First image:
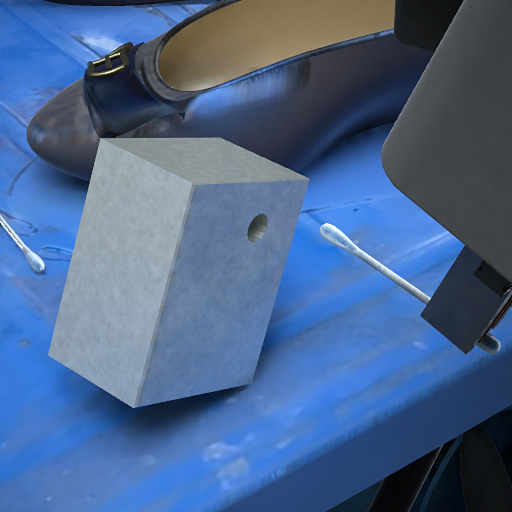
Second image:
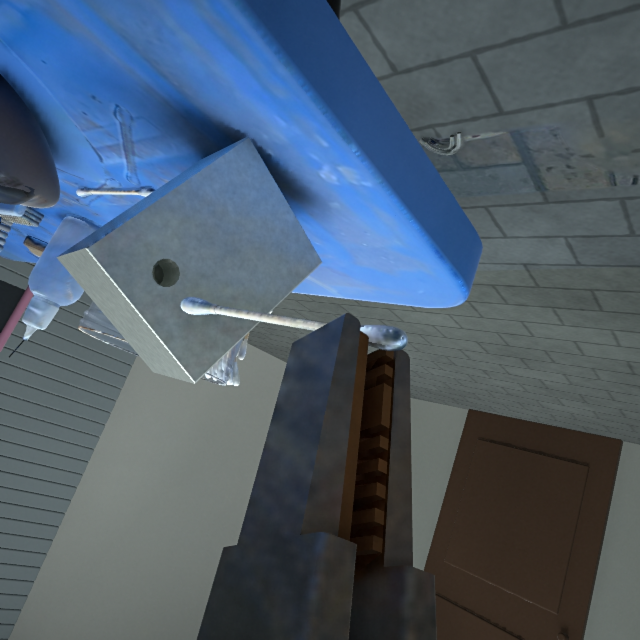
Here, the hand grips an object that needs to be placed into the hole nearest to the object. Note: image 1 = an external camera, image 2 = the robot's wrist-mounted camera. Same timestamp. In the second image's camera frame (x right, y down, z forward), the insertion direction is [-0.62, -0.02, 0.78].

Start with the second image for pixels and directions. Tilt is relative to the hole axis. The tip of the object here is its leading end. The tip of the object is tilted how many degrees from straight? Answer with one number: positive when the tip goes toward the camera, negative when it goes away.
+9°
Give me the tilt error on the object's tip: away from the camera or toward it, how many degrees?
Toward the camera, 9°
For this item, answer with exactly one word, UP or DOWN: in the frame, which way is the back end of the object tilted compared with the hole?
DOWN
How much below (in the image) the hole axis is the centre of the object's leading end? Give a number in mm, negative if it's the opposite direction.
+9.4
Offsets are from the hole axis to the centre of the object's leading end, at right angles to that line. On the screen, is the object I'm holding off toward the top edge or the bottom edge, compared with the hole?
bottom
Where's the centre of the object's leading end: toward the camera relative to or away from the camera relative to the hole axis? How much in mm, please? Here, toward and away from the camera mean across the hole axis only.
Toward, 5.9 mm
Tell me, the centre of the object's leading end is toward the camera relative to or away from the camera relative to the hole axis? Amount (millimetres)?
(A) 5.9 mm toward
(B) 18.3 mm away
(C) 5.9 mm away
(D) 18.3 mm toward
A
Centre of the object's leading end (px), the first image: (322, 227)
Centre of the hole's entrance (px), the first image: (257, 227)
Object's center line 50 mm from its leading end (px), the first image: (443, 310)
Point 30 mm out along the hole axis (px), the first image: (335, 266)
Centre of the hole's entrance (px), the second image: (166, 272)
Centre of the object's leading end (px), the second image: (184, 304)
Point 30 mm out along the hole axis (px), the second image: (209, 267)
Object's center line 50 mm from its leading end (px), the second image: (321, 327)
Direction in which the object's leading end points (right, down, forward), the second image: [-0.74, -0.12, 0.66]
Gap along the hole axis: 25.0 mm
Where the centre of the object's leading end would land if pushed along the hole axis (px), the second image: (150, 304)
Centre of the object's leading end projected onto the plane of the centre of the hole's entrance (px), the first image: (256, 196)
